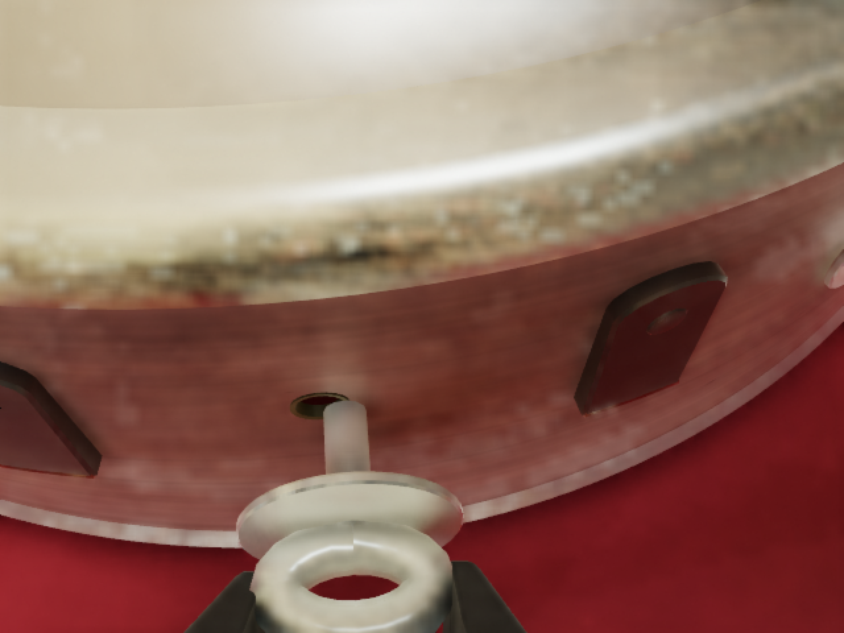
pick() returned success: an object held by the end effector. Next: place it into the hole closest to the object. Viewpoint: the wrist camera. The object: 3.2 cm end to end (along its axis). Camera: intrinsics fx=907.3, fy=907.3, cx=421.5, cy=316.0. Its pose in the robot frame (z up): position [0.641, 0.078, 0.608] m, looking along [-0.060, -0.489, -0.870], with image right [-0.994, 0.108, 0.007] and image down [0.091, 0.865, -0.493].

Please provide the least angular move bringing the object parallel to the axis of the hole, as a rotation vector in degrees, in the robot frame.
[-6, 0, 1]
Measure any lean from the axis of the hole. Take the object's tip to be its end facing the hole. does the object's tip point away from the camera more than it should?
yes
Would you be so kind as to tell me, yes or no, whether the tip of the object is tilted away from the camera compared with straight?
Yes
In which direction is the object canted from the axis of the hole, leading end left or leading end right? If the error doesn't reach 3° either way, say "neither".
neither
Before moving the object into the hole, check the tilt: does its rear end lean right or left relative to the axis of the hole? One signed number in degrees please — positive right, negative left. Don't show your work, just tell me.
-1.0
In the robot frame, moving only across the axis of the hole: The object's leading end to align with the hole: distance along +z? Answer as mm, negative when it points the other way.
0.5
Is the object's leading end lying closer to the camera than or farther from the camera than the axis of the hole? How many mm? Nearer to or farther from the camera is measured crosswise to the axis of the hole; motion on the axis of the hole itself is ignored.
0.4 mm farther
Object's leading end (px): (344, 411)
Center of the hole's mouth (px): (320, 407)
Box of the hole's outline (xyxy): [296, 397, 344, 417]
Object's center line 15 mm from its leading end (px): (350, 519)
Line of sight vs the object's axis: 60.2°
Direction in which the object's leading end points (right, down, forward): [-0.10, -0.81, 0.58]
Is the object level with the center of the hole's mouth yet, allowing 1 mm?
Yes
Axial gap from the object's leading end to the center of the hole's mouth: 0.6 mm
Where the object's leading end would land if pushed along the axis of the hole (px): (344, 407)
